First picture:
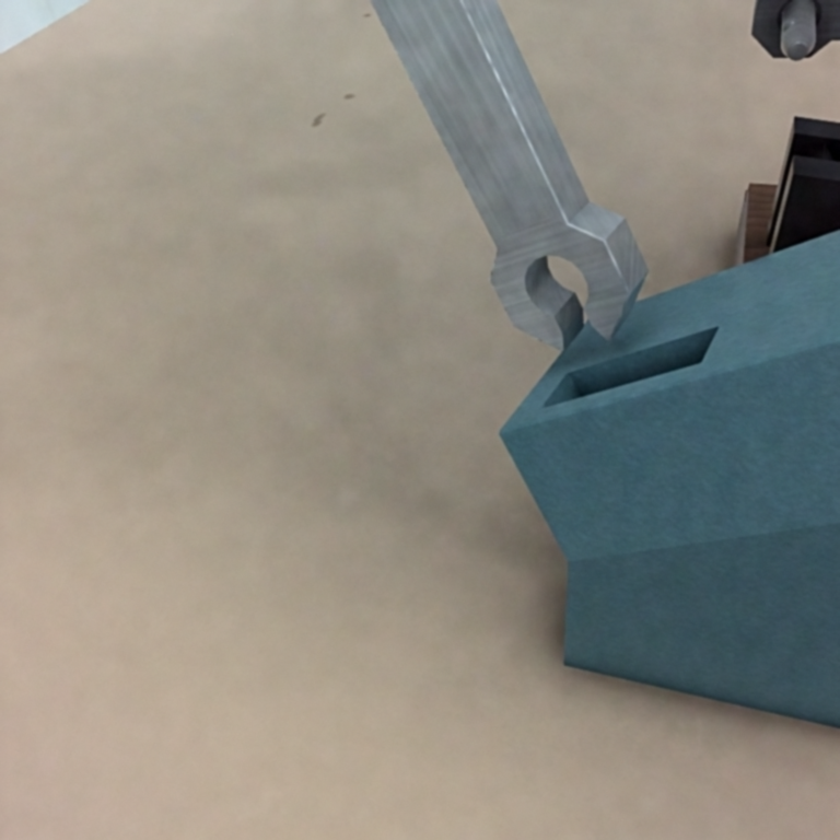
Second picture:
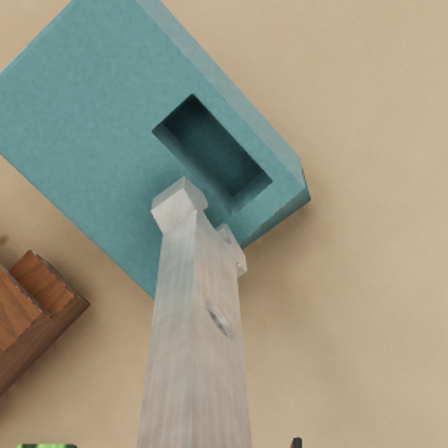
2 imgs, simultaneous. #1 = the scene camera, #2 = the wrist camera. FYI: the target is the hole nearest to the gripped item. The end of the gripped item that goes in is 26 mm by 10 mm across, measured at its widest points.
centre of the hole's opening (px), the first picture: (627, 368)
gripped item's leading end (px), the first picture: (595, 333)
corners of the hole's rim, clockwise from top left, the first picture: (566, 373), (719, 325), (701, 362), (540, 409)
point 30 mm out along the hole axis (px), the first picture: (552, 213)
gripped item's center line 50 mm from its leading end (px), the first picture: (476, 89)
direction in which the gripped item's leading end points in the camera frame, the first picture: [0.48, 0.82, 0.32]
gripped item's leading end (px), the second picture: (199, 219)
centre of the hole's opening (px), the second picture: (213, 156)
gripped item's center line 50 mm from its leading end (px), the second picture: (199, 288)
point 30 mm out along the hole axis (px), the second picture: (211, 195)
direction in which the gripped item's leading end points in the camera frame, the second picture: [-0.08, -0.43, 0.90]
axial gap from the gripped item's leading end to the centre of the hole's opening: 3.8 mm
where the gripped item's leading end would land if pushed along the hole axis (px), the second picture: (200, 214)
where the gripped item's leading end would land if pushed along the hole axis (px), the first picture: (603, 351)
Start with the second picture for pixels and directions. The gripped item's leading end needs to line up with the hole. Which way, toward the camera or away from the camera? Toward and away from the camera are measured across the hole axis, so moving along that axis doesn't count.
toward
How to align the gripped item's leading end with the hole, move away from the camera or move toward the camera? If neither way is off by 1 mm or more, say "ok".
toward
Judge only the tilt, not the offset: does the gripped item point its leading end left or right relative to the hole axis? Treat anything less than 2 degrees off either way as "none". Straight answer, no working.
none
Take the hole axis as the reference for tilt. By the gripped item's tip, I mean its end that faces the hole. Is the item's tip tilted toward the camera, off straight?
No.
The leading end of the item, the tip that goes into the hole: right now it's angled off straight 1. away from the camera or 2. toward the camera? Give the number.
1
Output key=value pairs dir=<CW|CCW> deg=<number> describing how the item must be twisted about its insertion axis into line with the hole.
dir=CCW deg=6
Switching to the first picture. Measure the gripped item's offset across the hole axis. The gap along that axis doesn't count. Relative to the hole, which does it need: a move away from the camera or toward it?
toward
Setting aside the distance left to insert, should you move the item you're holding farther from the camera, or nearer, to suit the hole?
Nearer
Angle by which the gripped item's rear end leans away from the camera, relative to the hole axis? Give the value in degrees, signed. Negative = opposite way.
-4
